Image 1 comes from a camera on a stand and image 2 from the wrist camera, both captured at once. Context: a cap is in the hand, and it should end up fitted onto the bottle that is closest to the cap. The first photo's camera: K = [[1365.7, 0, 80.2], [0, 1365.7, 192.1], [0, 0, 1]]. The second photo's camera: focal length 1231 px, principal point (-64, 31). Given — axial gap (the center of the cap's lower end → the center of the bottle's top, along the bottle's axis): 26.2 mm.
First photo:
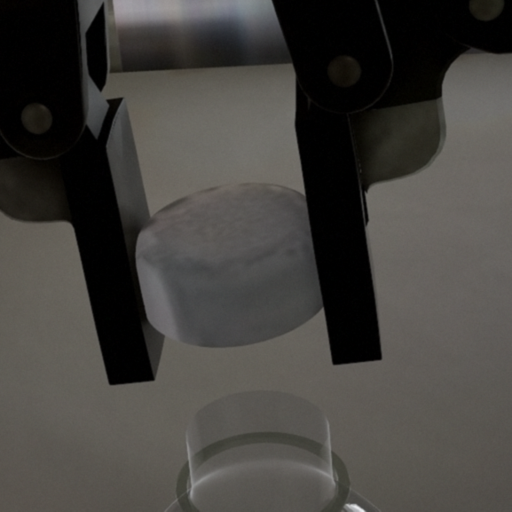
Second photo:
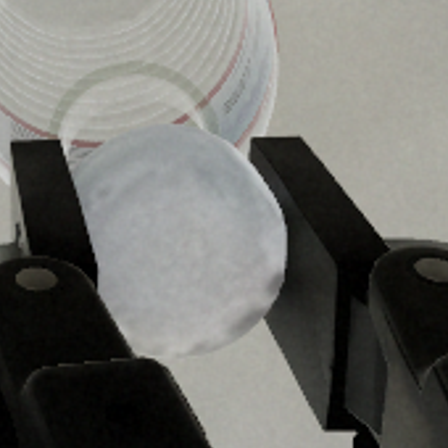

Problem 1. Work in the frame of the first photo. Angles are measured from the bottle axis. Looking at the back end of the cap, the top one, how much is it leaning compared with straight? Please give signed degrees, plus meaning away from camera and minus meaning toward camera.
-3°
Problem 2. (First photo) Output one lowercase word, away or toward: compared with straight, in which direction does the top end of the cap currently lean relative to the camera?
toward
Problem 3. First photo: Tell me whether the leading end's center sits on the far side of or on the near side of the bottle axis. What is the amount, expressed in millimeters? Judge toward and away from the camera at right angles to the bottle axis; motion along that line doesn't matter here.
Near side, 2.5 mm
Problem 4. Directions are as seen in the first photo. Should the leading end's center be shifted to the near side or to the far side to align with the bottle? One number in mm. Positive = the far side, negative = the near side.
2.5
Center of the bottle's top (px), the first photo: (257, 430)
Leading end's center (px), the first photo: (239, 292)
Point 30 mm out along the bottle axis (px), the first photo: (241, 261)
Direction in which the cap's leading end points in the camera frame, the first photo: [0.22, 0.87, 0.45]
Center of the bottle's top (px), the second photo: (139, 169)
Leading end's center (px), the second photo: (161, 226)
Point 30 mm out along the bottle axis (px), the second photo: (160, 257)
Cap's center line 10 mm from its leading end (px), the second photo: (177, 256)
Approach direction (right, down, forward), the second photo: [0.07, -0.27, 0.96]
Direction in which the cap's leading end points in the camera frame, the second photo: [-0.02, -0.21, 0.98]
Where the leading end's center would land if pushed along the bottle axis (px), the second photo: (142, 153)
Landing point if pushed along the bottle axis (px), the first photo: (253, 439)
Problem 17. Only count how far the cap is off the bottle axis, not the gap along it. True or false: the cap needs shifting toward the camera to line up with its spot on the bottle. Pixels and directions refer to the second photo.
False
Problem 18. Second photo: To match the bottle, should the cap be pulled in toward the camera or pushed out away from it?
Pushed out
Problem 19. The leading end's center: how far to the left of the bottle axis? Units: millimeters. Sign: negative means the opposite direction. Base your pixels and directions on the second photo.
-1.1
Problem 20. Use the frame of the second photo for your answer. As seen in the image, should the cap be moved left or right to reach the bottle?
Left
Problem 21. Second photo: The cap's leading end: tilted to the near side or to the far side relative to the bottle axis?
Far side
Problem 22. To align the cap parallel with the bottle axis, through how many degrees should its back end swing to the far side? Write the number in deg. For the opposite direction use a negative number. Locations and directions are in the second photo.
2
